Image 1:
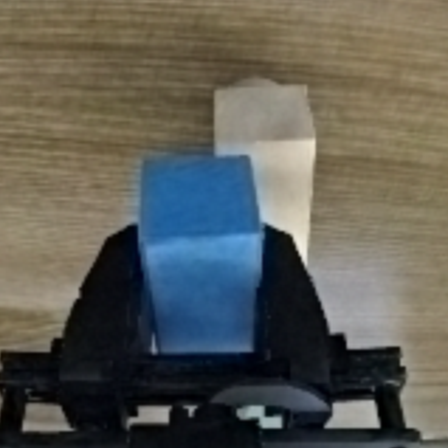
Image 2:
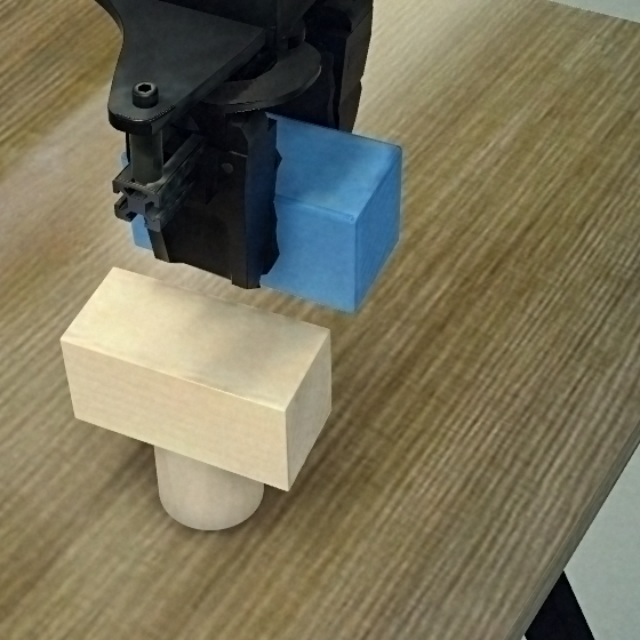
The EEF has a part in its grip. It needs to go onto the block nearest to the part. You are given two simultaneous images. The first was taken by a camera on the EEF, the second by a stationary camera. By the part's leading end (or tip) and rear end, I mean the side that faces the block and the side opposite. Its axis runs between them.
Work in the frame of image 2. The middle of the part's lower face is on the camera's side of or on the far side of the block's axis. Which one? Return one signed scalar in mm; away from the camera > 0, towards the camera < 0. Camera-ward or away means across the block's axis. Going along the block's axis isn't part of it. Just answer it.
13.4
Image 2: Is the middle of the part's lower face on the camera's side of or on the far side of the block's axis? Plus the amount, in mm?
13.4 mm to the far side
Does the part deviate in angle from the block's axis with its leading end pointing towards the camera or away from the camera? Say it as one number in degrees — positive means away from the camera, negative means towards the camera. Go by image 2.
1
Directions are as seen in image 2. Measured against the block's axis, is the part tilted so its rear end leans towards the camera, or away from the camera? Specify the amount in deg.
1 degree towards
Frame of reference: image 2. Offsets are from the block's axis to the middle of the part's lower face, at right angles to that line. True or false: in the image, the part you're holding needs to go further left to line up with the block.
True
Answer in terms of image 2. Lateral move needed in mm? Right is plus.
-18.5 mm
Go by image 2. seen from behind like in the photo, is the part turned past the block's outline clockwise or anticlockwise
clockwise
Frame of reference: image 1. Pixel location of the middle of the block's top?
[265, 216]
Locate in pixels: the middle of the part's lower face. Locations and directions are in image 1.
[199, 232]
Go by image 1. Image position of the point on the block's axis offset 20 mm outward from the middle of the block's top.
[269, 262]
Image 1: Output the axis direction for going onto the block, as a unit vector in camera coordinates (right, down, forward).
[-0.03, -0.71, 0.71]
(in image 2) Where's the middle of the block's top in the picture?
[193, 333]
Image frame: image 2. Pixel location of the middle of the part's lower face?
[264, 243]
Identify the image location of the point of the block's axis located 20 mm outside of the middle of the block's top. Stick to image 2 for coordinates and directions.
[188, 272]
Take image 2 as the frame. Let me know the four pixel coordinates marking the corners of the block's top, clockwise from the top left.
[112, 264], [334, 329], [284, 411], [54, 337]
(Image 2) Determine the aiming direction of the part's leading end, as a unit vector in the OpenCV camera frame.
[0.11, 0.71, 0.69]
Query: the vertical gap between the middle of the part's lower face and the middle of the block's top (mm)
16.2
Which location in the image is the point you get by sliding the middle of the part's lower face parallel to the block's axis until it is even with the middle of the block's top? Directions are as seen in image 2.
[265, 293]
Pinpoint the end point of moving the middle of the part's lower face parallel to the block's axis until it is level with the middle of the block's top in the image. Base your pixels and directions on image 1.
[200, 195]
